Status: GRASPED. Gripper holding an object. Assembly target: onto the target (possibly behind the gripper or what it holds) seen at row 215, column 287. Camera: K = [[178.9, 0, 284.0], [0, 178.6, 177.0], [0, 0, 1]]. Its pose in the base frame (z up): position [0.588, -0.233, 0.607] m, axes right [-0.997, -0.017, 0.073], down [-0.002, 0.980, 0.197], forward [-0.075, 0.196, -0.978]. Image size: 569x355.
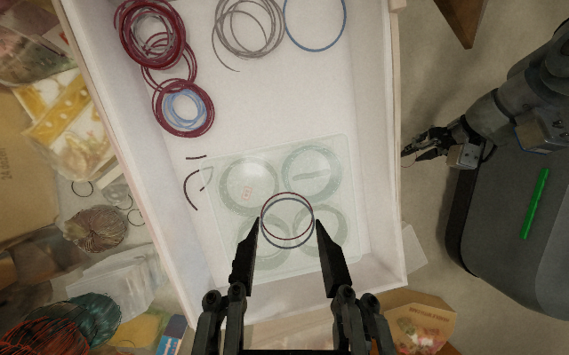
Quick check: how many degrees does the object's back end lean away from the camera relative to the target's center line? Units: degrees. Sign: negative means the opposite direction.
-3
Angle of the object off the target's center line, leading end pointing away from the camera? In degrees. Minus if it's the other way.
3
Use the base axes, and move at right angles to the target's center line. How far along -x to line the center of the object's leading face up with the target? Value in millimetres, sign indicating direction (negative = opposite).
1.6
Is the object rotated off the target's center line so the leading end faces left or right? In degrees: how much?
Right, 1°
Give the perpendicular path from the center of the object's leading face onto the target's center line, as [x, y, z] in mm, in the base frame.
[-1.6, 0.4, 0.0]
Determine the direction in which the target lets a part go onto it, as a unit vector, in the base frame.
[0.00, 0.00, -1.00]
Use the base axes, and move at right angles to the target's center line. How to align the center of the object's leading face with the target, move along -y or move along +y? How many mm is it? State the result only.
+y, 0.4 mm
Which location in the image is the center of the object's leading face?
(287, 223)
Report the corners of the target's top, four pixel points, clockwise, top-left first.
(195, 160), (348, 129), (363, 261), (234, 290)
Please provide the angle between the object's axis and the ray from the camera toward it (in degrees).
23°
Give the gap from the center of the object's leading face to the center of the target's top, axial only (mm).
18.5 mm
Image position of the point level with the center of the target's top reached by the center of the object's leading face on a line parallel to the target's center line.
(286, 215)
